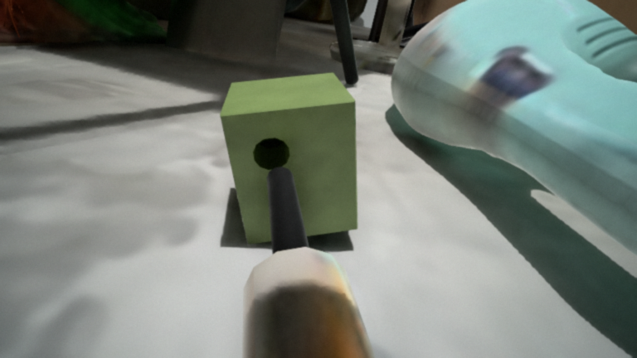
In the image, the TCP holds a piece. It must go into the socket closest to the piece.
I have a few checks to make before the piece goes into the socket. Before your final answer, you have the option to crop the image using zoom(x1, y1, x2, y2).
zoom(220, 120, 360, 260)
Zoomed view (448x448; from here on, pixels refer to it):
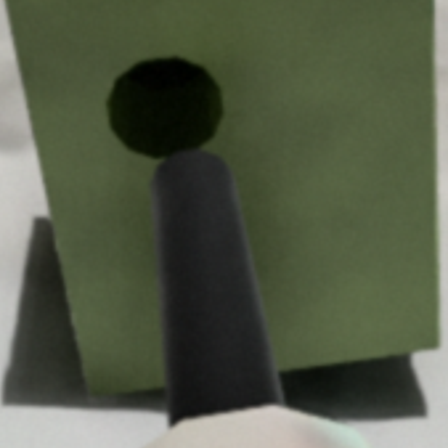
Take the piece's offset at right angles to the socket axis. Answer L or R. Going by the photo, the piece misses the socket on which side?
R
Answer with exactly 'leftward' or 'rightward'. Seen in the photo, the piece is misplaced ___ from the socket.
rightward
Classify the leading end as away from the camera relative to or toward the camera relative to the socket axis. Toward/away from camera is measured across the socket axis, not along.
away
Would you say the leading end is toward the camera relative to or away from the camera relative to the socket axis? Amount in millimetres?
3.8 mm away
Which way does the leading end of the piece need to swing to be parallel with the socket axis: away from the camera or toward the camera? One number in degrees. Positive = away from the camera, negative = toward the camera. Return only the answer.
0
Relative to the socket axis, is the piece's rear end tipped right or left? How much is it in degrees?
1° left
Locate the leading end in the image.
[192, 181]
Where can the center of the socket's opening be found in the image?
[165, 108]
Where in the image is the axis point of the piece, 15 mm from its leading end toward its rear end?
[198, 281]
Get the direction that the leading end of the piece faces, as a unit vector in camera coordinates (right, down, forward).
[-0.12, -0.47, 0.87]
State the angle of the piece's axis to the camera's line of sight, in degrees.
28
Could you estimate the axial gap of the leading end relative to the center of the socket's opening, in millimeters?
6.3
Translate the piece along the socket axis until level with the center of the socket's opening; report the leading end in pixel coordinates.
[190, 147]
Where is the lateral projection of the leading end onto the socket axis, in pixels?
[166, 141]
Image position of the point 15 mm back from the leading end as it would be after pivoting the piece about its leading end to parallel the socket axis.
[200, 281]
